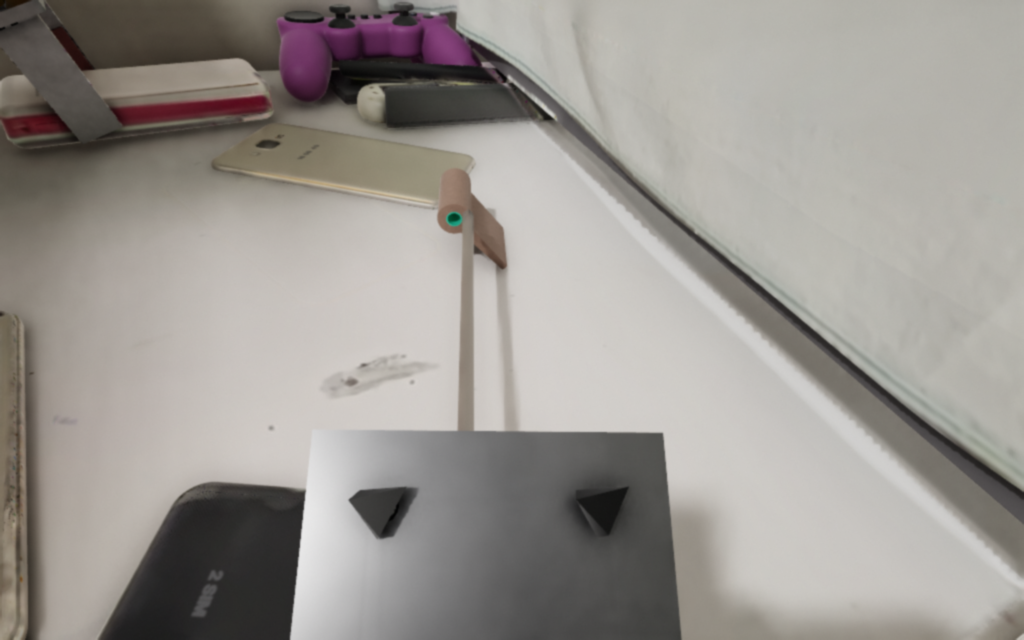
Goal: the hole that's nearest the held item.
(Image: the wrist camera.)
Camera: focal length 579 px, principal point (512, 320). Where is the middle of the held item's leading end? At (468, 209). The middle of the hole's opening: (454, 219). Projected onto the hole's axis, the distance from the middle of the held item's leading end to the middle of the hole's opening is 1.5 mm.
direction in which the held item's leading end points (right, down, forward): [-0.05, -0.63, 0.77]
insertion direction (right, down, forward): [-0.06, -0.63, 0.77]
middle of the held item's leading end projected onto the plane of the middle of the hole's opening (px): (468, 208)
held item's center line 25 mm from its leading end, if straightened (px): (468, 237)
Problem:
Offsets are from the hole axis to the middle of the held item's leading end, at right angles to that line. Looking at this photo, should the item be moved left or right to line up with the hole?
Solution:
It should be moved left.
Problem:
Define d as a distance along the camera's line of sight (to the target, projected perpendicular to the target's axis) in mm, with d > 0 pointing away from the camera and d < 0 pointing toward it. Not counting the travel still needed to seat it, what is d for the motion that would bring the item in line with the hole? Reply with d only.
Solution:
6.0
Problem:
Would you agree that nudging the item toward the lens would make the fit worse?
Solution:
Yes
